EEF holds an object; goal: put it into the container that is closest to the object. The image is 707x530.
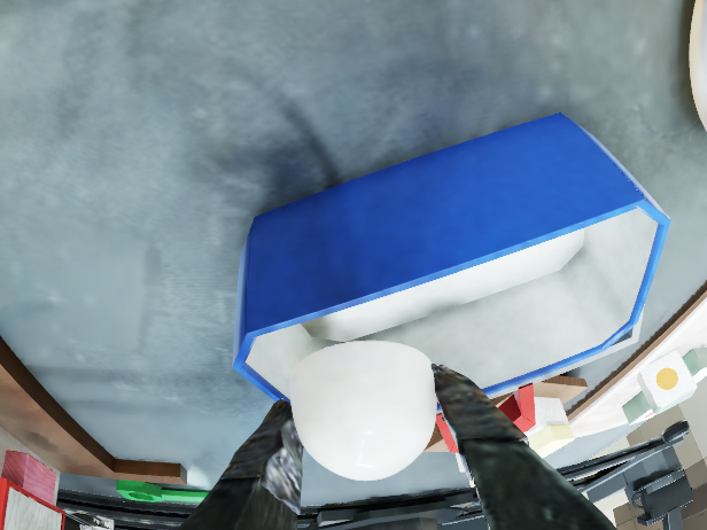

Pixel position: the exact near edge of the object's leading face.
[343, 338]

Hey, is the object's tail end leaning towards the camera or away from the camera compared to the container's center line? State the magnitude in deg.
1.4° towards

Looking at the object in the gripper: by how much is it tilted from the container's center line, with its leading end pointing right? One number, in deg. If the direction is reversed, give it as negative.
3.2

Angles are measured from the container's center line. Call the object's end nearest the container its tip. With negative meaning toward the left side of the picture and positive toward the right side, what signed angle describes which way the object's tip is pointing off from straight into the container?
+3.2°

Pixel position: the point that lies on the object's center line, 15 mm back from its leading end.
[366, 427]

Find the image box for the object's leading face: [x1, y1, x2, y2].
[290, 336, 432, 406]

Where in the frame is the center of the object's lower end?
[361, 376]

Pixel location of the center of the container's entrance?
[471, 349]

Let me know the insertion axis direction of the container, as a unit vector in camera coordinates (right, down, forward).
[-0.16, -0.70, 0.70]

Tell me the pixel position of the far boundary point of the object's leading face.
[376, 404]

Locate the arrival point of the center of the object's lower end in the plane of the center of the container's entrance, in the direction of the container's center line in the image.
[360, 368]

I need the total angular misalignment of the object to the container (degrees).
3.5
